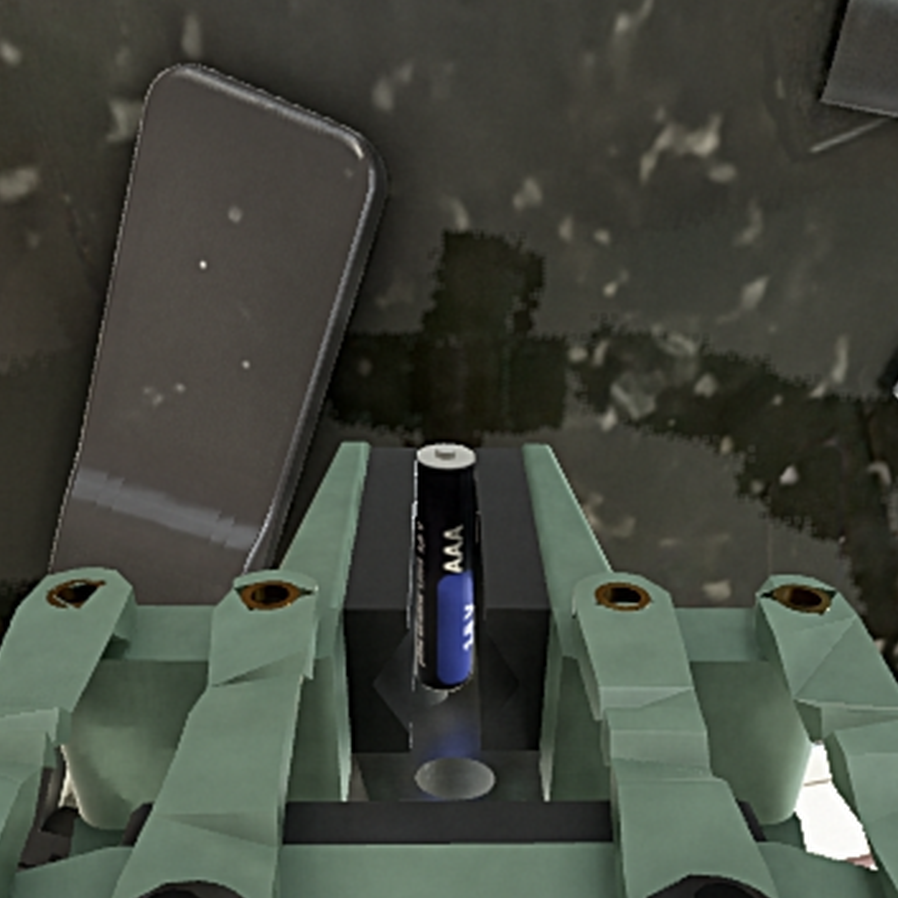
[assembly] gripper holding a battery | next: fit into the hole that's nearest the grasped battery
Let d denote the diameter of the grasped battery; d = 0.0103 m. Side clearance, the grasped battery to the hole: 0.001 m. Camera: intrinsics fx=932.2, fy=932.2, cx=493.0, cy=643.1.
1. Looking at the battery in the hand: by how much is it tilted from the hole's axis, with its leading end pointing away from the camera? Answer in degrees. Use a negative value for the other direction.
10
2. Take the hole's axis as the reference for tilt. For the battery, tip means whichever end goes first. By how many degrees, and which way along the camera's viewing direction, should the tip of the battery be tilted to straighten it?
10° toward the camera
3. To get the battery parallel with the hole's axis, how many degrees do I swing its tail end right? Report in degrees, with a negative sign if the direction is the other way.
1
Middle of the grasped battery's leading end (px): (443, 677)
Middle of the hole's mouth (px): (414, 691)
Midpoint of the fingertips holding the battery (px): (445, 515)
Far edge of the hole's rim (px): (415, 676)
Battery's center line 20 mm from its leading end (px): (444, 583)
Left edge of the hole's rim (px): (380, 690)
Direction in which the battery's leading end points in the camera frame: [-0.04, 0.83, 0.56]
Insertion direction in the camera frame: [-0.05, 0.91, 0.41]
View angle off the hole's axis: 63°
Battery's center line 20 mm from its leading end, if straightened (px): (447, 574)
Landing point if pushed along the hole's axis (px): (443, 692)
